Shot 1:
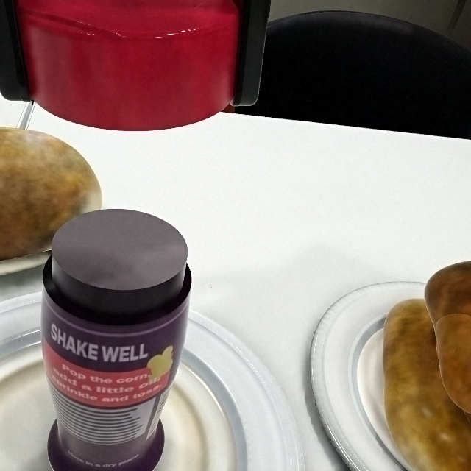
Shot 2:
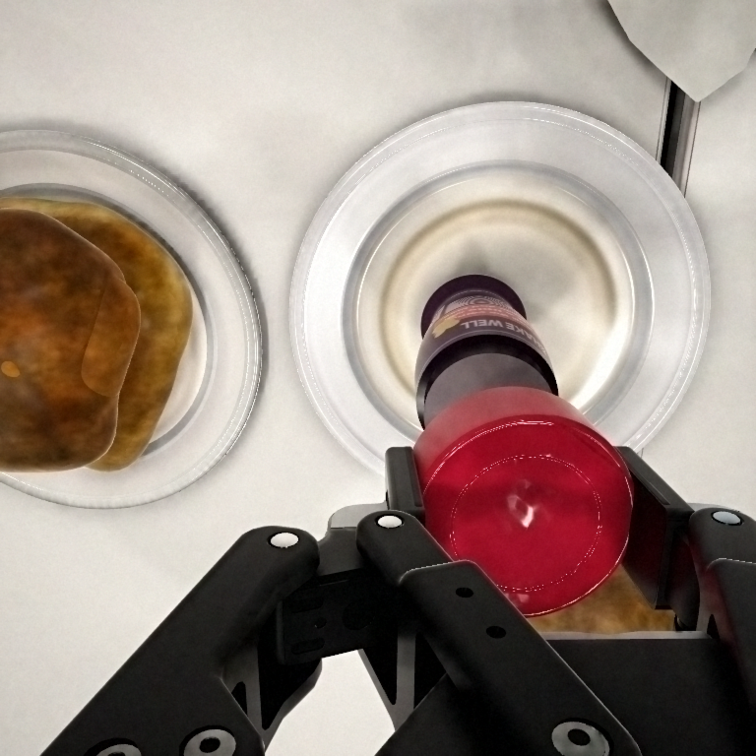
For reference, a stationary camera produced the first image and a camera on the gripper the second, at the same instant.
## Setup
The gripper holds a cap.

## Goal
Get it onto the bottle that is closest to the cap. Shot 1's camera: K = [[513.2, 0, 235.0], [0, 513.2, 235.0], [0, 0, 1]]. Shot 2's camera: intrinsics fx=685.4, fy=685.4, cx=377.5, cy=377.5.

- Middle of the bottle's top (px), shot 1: [121, 245]
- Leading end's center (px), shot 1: [135, 84]
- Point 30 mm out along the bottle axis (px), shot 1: [127, 161]
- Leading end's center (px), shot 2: [505, 482]
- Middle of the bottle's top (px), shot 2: [489, 415]
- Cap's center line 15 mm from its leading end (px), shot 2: [519, 511]
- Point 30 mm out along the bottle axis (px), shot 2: [496, 457]
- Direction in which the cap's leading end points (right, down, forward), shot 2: [-0.03, -0.30, 0.95]
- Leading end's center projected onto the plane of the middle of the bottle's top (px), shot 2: [489, 399]
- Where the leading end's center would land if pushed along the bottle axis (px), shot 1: [122, 256]
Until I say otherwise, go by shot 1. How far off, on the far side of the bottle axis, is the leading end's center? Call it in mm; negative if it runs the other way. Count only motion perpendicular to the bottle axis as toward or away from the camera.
-6
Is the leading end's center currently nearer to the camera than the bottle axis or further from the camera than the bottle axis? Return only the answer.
Nearer
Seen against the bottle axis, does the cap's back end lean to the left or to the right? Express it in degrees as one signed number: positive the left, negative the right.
6
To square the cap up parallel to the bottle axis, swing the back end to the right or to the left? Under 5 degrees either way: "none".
Right
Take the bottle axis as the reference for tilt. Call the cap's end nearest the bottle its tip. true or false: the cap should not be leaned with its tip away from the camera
true
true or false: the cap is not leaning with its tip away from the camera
false
